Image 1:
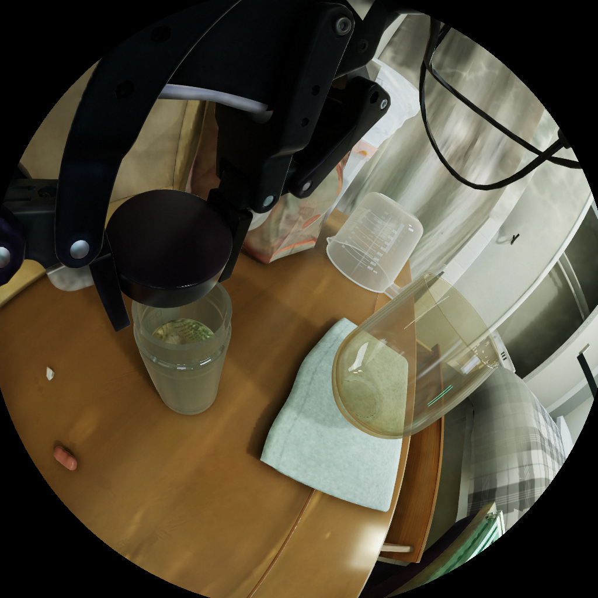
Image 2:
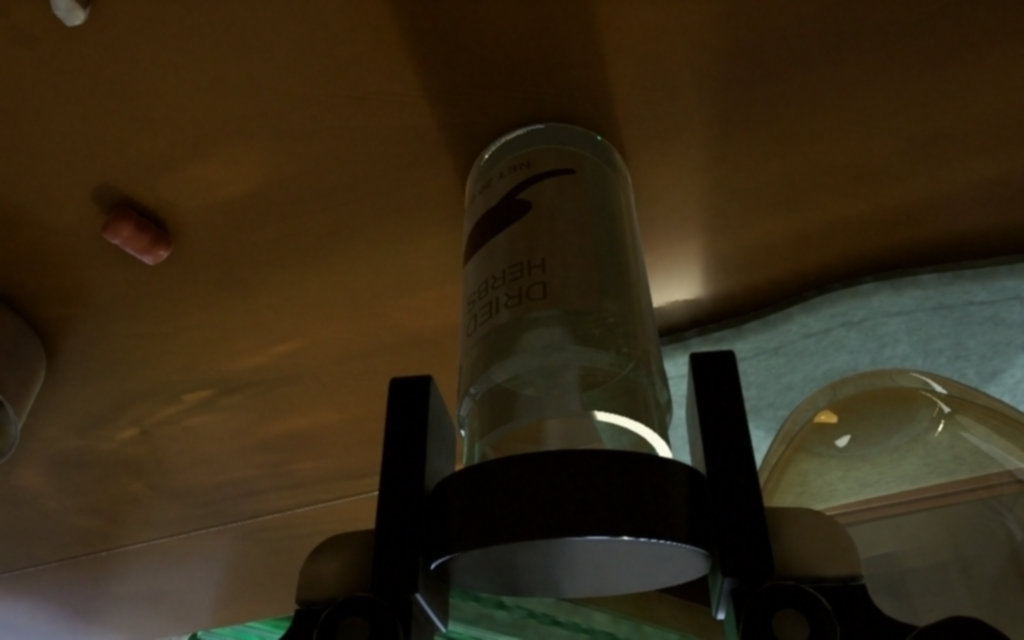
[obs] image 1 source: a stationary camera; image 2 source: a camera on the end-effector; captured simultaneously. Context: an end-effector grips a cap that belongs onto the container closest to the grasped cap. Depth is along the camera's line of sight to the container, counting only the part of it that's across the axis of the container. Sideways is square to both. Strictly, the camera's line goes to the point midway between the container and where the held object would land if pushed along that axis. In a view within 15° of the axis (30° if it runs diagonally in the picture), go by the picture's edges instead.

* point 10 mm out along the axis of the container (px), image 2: (571, 523)
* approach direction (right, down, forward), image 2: [-0.01, -0.72, 0.70]
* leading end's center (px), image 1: (166, 252)
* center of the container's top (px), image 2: (567, 475)
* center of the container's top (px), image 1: (181, 303)
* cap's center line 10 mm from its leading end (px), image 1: (169, 232)
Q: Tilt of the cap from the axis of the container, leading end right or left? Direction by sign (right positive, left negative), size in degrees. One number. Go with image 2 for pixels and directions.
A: 1
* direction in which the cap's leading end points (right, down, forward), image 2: [-0.02, -0.88, 0.48]
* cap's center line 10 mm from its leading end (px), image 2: (572, 558)
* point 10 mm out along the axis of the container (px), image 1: (182, 283)
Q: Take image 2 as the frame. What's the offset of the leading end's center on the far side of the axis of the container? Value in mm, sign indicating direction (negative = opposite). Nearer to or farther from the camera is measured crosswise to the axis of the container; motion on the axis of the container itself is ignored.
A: -14.1
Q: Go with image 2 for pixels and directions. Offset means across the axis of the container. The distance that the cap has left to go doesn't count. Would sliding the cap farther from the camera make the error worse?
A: No
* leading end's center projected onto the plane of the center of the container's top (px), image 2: (563, 428)
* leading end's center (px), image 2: (568, 495)
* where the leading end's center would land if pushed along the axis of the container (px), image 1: (166, 279)
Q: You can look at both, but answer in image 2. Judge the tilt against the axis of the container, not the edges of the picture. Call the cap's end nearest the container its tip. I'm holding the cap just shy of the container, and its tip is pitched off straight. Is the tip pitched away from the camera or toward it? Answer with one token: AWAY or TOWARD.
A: TOWARD
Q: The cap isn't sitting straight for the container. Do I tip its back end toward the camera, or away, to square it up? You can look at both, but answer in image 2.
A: Toward
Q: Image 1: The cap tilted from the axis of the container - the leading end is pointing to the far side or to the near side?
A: far side
